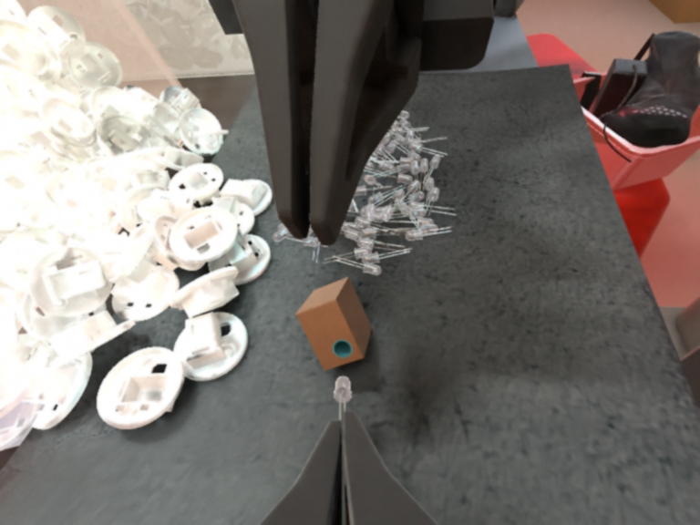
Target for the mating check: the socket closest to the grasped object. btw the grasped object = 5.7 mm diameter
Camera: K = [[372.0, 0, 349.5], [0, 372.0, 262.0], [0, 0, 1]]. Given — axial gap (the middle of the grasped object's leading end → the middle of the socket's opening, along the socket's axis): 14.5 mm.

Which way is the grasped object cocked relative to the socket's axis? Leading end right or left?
Left
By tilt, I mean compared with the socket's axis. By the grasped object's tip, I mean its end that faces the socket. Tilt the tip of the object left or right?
Right
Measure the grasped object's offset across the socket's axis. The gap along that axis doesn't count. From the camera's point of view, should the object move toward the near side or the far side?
Toward the near side.
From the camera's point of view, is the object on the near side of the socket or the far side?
The far side.
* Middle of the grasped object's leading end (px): [343, 379]
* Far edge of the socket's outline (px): [339, 355]
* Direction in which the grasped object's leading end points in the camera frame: [0.01, -0.28, 0.96]
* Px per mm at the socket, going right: 2.7
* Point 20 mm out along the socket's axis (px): [330, 378]
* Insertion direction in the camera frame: [0.17, -0.26, 0.95]
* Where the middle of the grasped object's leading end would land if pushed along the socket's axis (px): [350, 357]
